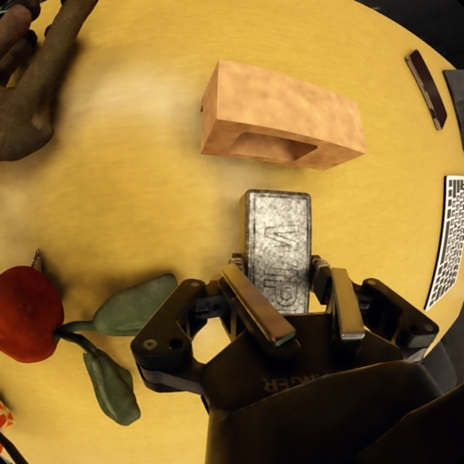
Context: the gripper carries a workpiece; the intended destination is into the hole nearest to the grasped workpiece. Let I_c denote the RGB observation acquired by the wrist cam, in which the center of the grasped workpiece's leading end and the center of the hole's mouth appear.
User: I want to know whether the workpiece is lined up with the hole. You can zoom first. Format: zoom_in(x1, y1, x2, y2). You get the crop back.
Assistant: zoom_in(130, 60, 400, 330)
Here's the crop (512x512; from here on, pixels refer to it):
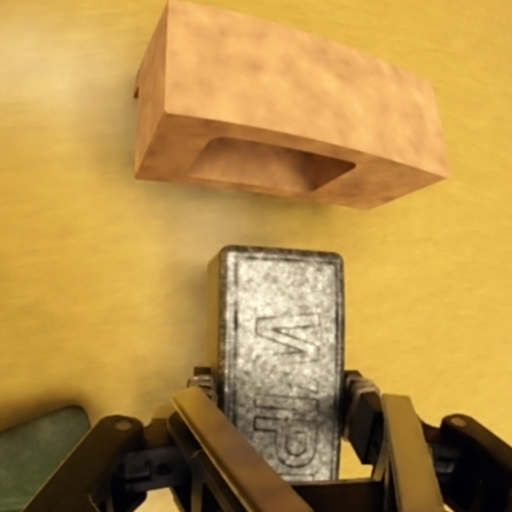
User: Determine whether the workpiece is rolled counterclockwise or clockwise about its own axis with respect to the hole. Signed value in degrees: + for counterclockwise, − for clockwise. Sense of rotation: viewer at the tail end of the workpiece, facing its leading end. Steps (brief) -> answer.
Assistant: Across its leading end, its midline runs from (215, 250) to (326, 257)
Matched to the hole, that would run from (217, 248) to (322, 259)
So it's rolled about 8° counterclockwise
Answer: 8
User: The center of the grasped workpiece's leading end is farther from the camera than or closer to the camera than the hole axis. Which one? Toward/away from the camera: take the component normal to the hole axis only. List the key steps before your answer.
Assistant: Leading end at (273, 253), hole at (270, 168)
Gap along the axis ≈ 23.5 mm
Pushed straight in, it lands at (271, 198)
Its miss has a component of 30.6 px farther from the camera
Scale that way ≈ 0.93 px/mm
Offset = 30.6 / 0.93 = 32.9 mm
Answer: farther
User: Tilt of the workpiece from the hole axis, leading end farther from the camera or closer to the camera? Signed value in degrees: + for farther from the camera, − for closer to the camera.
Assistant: 0
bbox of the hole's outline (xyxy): [182, 134, 361, 193]
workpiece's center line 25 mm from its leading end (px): (274, 315)
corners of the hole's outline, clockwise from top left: (213, 134), (361, 164), (310, 193), (182, 176)
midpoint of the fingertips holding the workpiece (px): (272, 388)
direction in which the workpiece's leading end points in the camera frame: [0.01, -1.00, 0.04]
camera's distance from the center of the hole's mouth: 14.7 cm
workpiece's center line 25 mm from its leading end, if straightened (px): (274, 315)
